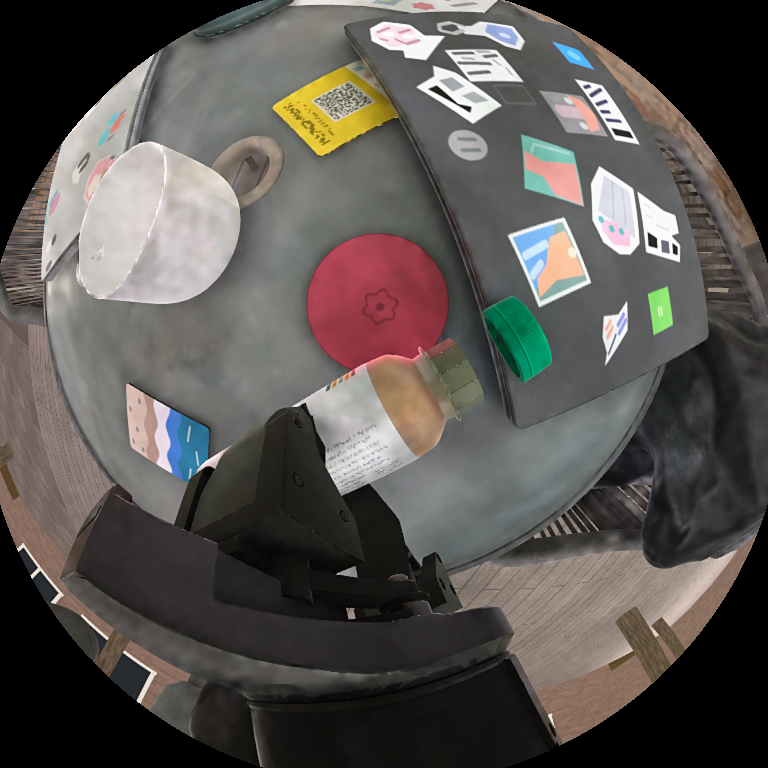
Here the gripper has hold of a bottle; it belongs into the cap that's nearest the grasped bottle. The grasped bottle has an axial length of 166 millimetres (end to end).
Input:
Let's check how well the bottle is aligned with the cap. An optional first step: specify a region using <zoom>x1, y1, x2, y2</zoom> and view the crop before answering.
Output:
<zoom>260, 240, 540, 520</zoom>
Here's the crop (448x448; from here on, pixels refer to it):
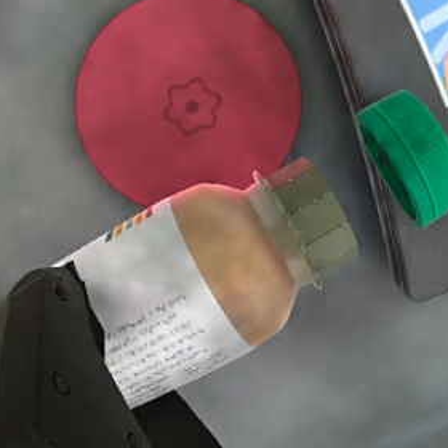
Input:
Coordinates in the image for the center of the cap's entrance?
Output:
(387, 171)
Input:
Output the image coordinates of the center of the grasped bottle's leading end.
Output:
(329, 207)
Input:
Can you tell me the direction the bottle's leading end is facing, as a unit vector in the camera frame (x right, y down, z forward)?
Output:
[0.86, -0.49, -0.12]
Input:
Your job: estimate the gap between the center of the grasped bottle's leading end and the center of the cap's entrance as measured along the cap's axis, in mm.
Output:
22 mm
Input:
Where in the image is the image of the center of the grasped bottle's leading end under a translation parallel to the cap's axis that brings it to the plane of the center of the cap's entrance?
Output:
(389, 171)
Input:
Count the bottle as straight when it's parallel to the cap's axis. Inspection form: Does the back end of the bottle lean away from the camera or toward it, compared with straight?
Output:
The back end leans 10° toward the camera.
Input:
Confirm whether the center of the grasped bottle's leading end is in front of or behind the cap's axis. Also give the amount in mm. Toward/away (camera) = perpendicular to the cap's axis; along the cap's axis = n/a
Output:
Unclear from this view: somewhere between 9 mm in front and 6 mm behind. I'd look again from closer, or from another side.
